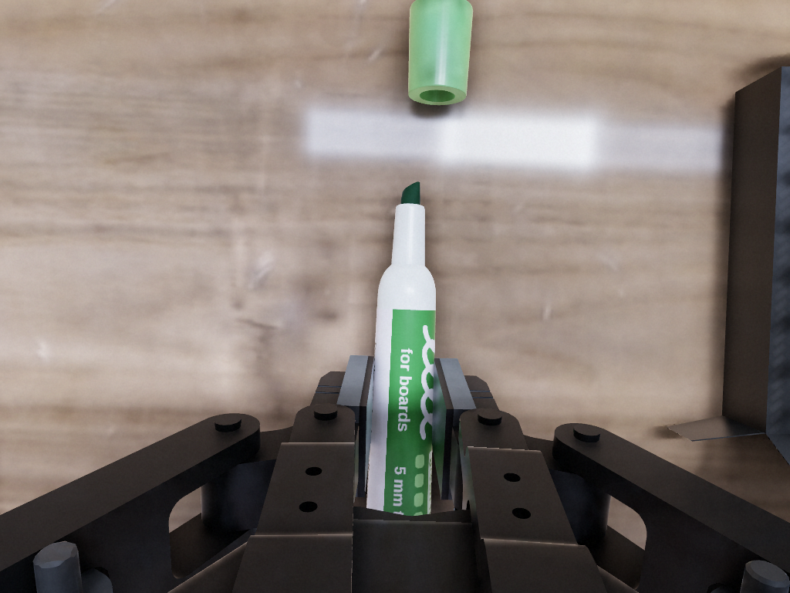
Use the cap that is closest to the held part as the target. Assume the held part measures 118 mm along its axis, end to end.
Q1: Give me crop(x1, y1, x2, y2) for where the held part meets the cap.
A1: crop(260, 40, 580, 360)
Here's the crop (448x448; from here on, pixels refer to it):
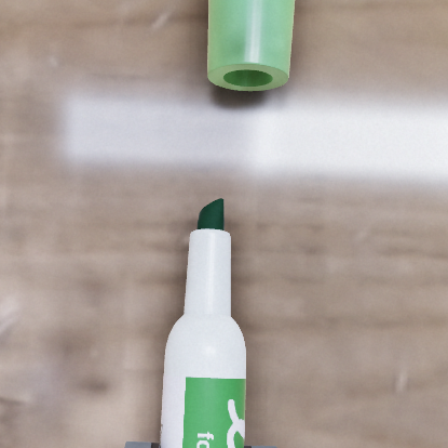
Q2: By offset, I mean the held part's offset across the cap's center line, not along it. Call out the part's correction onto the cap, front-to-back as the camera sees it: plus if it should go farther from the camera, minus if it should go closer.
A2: -2.6 mm
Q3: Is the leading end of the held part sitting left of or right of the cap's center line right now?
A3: left
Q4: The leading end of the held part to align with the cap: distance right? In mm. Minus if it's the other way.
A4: 5.2
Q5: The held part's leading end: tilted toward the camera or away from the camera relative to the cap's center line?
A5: away
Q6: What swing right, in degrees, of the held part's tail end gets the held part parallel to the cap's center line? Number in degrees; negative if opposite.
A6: 0
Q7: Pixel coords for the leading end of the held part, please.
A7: x=215, y=198
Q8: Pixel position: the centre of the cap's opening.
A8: x=248, y=78
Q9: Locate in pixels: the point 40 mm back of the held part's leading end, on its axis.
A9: x=207, y=402
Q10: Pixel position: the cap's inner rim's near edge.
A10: x=248, y=69
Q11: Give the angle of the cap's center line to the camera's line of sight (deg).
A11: 72 deg
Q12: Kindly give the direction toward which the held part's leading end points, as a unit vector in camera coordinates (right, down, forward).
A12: [0.04, -1.00, 0.01]
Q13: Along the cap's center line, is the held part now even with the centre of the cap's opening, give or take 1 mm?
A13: no
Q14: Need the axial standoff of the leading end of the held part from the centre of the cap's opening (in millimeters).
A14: 22.8 mm
